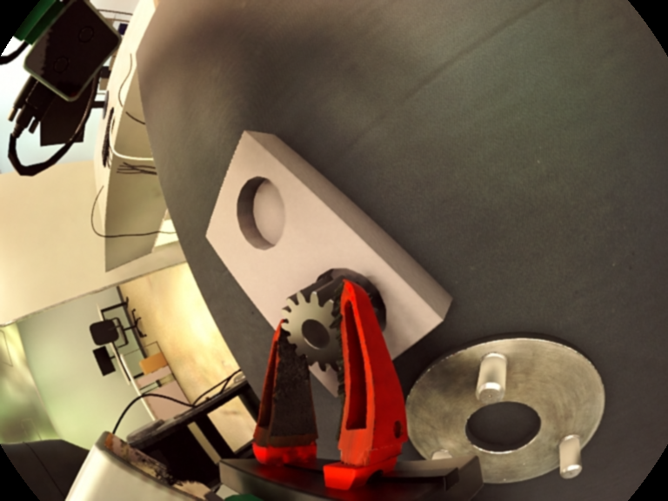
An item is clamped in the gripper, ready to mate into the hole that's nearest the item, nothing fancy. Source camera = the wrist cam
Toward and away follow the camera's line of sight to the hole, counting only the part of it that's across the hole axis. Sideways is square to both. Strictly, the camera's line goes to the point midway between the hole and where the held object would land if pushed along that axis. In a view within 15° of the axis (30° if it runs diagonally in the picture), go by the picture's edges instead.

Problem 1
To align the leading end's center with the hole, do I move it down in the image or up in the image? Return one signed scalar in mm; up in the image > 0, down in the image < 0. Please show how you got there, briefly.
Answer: Leading end at (342, 312), hole at (345, 310)
Gap along the axis ≈ 0.9 mm
Pushed straight in, it lands at (343, 312)
Its miss has a component of 0.2 px down in the image
Scale that way ≈ 1.89 px/mm
Offset = 0.2 / 1.89 = 0.1 mm
Final answer: 0.1

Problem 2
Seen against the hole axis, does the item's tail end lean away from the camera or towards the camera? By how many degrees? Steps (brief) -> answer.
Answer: Leading end at (342, 312)
20 mm back along its center line: (321, 329)
If it were straight, that would be at (320, 329)
The difference has a component of 0.4 px towards the camera
At about 1.47 px/mm, that's 0.4 / 1.47 = 0.3 mm
Its tail end leans asin(0.3 / 20) = 1° that way, so its leading end points away from the camera
Final answer: 1° towards

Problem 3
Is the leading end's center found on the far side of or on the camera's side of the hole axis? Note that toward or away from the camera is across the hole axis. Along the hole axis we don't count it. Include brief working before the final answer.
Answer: Leading end at (342, 312), hole at (345, 310)
Gap along the axis ≈ 0.9 mm
Pushed straight in, it lands at (343, 312)
Its miss has a component of 3.1 px away from the camera
Scale that way ≈ 1.46 px/mm
Offset = 3.1 / 1.46 = 2.1 mm
Final answer: Far side
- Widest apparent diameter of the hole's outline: 87 px
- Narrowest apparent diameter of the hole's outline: 68 px
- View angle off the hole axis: 39°
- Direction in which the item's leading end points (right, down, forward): [0.52, -0.22, 0.83]
